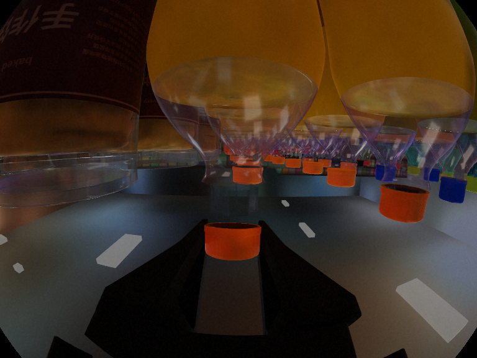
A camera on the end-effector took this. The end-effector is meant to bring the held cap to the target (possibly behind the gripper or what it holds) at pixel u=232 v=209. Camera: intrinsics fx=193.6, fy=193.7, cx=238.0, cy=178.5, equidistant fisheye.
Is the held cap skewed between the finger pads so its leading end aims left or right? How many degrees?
0°

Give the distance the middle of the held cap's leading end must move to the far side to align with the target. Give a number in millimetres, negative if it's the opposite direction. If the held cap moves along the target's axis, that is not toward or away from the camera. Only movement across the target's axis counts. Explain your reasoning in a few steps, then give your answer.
Leading end at [232, 225], target at [232, 209]
Gap along the axis ≈ 9.6 mm
Pushed straight on, it lands at [233, 208]
Its miss has a component of 0.2 px to the far side
Scale that way ≈ 0.56 px/mm
Offset = 0.2 / 0.56 = 0.4 mm
So: -0.4

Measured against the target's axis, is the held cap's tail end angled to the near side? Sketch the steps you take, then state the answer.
Leading end at [232, 225]
10 mm back along its center line: [232, 243]
If it were straight, that would be at [232, 241]
The difference has a component of 2.2 px to the near side
At about 0.81 px/mm, that's 2.2 / 0.81 = 2.7 mm
Its tail end leans asin(2.7 / 10) = 16° that way, so its leading end points to the far side
So: Yes

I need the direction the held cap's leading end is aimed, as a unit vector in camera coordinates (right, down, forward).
[0.03, -0.99, 0.13]
